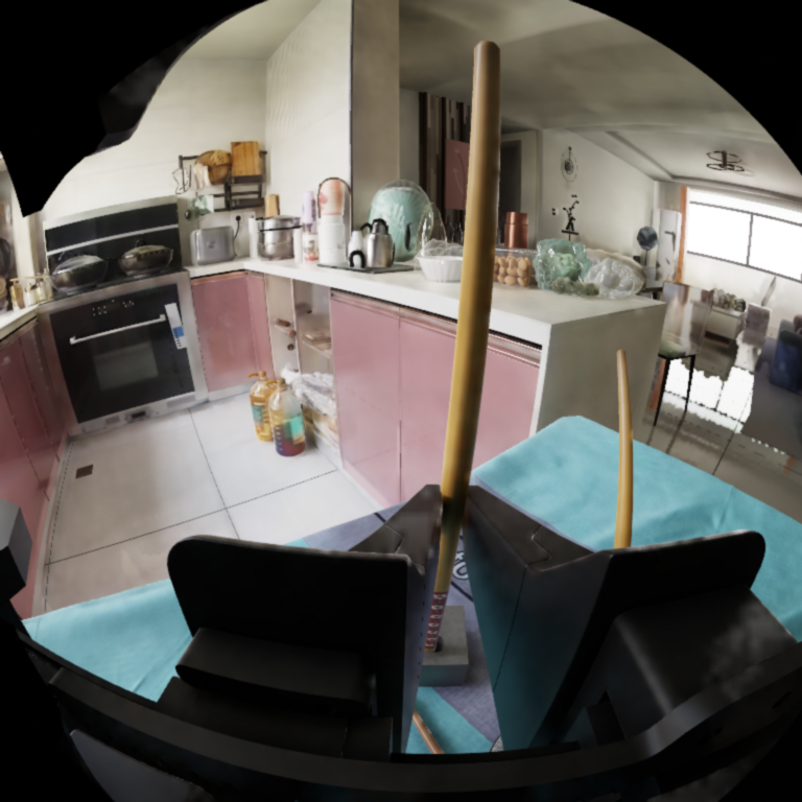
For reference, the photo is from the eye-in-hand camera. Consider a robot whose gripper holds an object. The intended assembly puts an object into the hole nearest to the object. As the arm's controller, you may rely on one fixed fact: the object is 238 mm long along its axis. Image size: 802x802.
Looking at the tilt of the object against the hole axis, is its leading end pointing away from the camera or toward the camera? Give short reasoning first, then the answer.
Leading end at (428, 646)
50 mm back along its center line: (434, 615)
If it were straight, that would be at (434, 596)
The difference has a component of 18.1 px toward the camera
At about 1.75 px/mm, that's 18.1 / 1.75 = 10.3 mm
Its upper end leans asin(10.3 / 50) = 12° that way, so its leading end points away from the camera
Final answer: away
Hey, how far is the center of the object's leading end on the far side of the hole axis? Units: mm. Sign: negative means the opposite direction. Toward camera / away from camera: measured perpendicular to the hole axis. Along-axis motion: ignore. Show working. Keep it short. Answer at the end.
Leading end at (428, 646), hole at (433, 643)
Gap along the axis ≈ 1.4 mm
Pushed straight in, it lands at (428, 647)
Its miss has a component of 4.9 px toward the camera
Scale that way ≈ 1.49 px/mm
Offset = 4.9 / 1.49 = 3.3 mm
Final answer: -3.3
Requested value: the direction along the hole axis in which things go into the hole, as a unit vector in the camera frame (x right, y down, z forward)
[0.00, 0.90, 0.43]
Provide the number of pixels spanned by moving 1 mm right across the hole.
1.8
